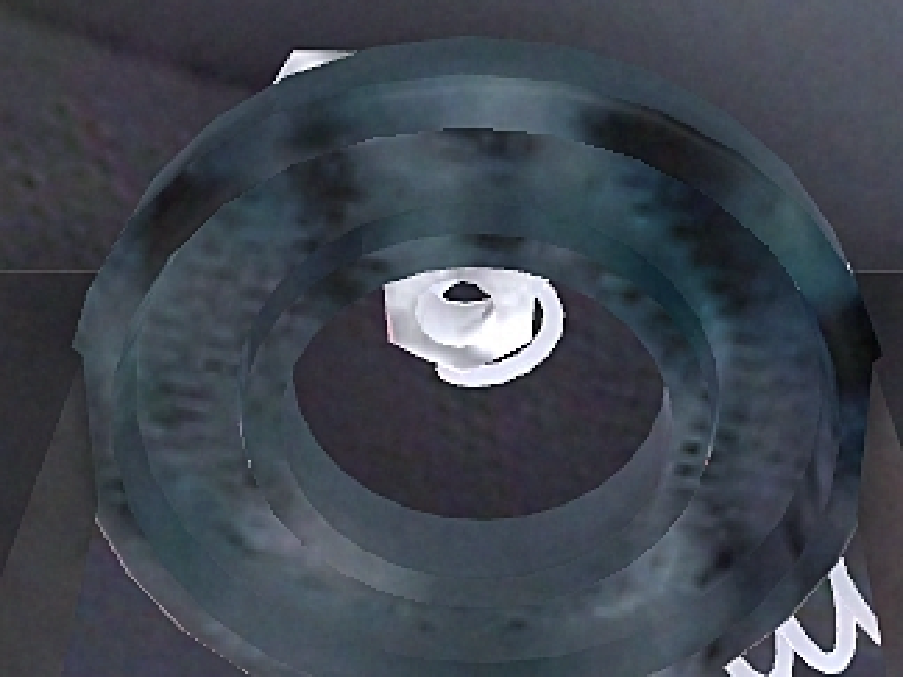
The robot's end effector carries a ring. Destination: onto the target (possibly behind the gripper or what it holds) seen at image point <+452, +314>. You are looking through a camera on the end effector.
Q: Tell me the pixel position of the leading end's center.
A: (479, 374)
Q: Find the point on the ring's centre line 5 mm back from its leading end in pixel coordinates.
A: (477, 430)
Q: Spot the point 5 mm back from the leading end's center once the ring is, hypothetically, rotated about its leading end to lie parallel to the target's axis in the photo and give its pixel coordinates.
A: (471, 430)
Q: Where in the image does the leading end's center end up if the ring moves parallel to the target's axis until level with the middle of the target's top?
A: (484, 341)
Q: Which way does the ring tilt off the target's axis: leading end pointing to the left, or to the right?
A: left
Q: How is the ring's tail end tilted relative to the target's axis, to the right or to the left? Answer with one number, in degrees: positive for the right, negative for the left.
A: +4
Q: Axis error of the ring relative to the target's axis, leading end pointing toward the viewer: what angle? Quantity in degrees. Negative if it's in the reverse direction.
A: -1
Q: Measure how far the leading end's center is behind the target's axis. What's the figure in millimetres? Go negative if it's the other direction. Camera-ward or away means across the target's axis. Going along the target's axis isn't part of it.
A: +1.7
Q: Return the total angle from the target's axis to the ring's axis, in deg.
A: 4°
